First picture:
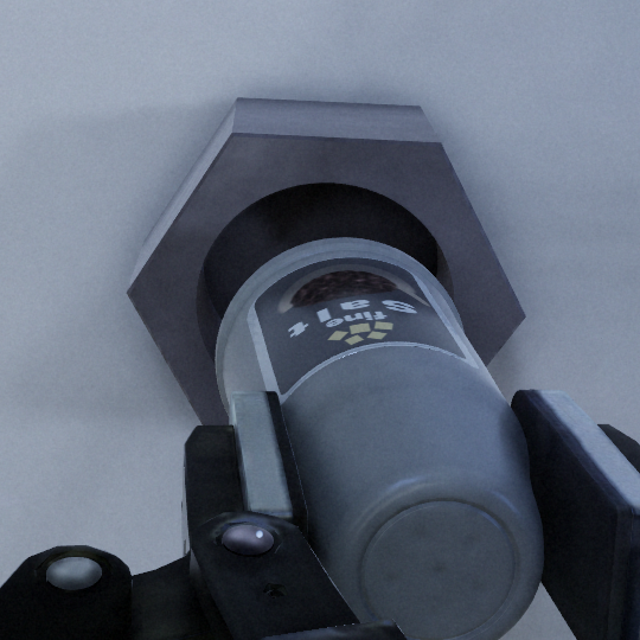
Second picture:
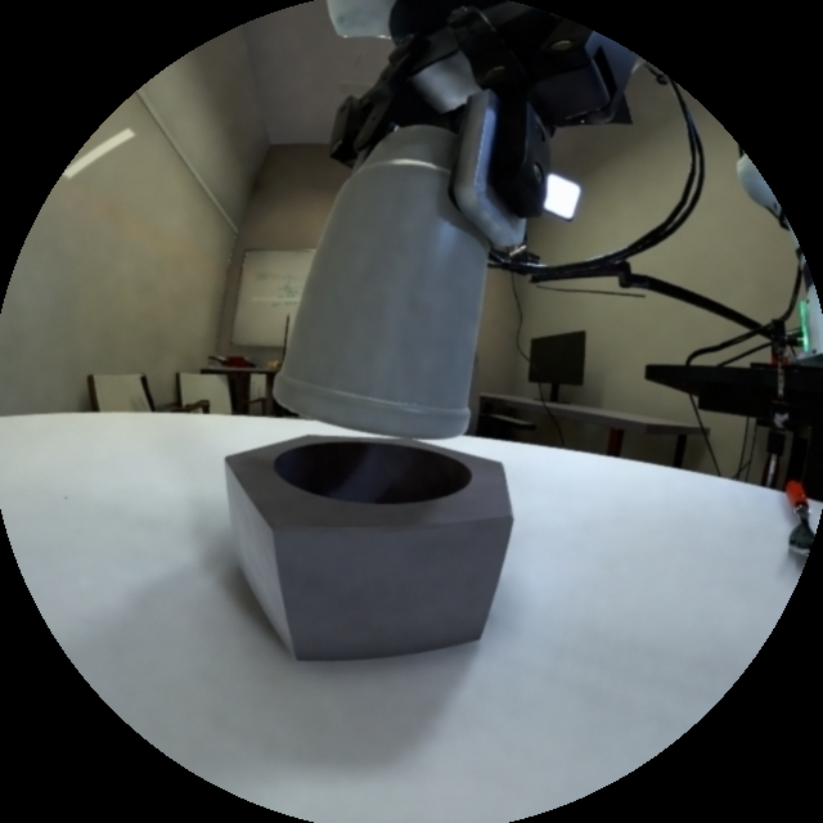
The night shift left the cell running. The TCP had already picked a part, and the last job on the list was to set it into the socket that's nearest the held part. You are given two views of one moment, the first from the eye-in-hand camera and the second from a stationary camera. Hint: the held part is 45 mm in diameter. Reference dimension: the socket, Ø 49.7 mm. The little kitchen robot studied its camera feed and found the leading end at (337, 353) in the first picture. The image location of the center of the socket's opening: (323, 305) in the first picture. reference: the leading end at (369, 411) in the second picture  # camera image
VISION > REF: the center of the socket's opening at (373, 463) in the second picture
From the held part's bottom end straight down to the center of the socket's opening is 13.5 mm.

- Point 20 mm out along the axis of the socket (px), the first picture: (328, 349)
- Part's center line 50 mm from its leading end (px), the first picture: (398, 487)
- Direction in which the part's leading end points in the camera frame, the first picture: [-0.04, -0.23, 0.97]
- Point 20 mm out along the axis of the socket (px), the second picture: (378, 383)
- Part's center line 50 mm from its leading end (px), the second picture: (413, 213)
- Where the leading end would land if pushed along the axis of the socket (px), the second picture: (366, 467)
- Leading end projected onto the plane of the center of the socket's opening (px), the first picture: (333, 323)

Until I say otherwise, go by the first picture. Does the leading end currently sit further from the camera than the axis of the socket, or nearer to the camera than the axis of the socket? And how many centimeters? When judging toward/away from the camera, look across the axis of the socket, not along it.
Further, 0.40 cm

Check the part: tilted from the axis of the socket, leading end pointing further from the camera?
Yes

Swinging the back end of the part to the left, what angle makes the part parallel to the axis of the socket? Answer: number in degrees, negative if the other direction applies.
7.2

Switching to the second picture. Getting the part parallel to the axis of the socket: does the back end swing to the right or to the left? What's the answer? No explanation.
Left

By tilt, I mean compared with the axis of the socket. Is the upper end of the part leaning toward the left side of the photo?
No
